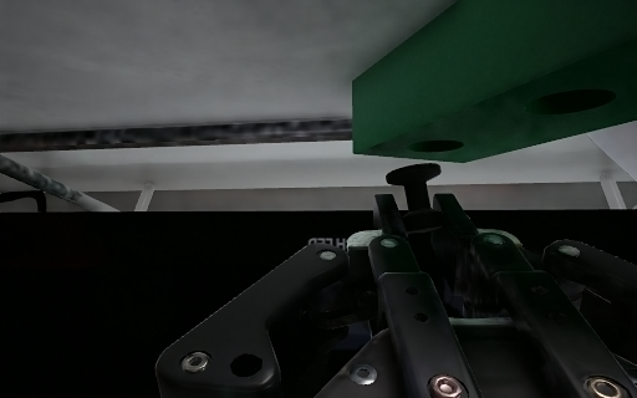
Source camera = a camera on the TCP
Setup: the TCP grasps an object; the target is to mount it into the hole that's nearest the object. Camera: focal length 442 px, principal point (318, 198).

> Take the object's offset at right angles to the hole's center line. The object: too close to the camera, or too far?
Too close

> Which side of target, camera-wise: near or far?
Near.

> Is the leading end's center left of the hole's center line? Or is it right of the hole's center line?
left

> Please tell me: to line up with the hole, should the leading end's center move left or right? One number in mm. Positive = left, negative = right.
-8.3
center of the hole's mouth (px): (435, 146)
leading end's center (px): (412, 170)
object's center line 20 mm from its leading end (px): (422, 224)
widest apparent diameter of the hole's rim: 57 px
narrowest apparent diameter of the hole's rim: 12 px
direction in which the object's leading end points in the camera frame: [-0.14, -0.97, 0.17]
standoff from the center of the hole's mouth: 9.3 mm
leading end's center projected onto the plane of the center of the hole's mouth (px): (411, 145)
